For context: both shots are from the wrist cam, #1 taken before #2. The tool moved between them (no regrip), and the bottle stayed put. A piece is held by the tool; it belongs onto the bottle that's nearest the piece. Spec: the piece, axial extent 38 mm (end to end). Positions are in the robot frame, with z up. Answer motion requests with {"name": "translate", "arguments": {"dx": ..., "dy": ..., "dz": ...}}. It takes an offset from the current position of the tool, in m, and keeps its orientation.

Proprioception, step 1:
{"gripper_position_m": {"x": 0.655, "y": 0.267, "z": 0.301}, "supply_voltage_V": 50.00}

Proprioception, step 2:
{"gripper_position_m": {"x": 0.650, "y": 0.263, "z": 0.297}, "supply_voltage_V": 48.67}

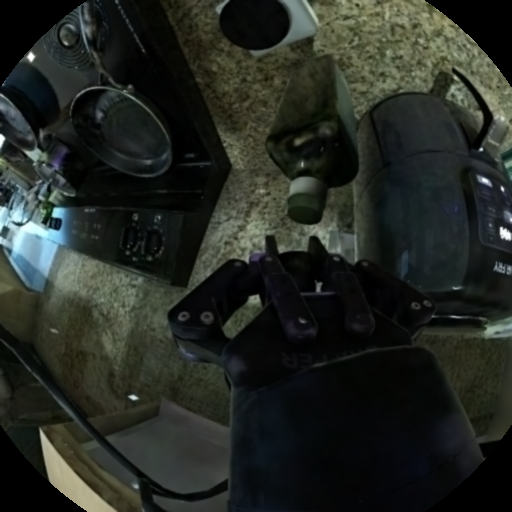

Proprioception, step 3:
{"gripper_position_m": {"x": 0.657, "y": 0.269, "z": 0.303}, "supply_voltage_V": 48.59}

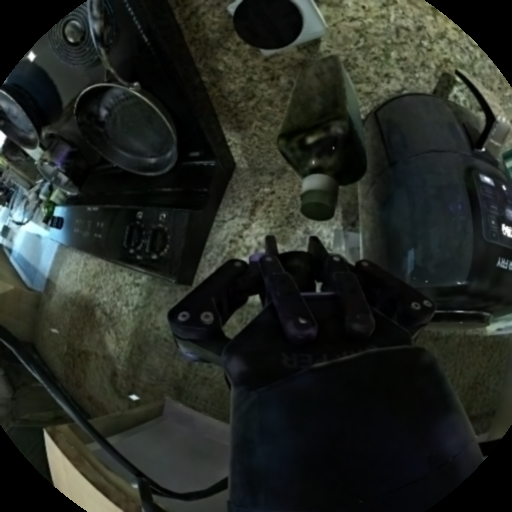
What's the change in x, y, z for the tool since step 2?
{"x": 0.007, "y": 0.006, "z": 0.006}

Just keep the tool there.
{"name": "translate", "arguments": {"dx": 0.000, "dy": 0.000, "dz": 0.000}}
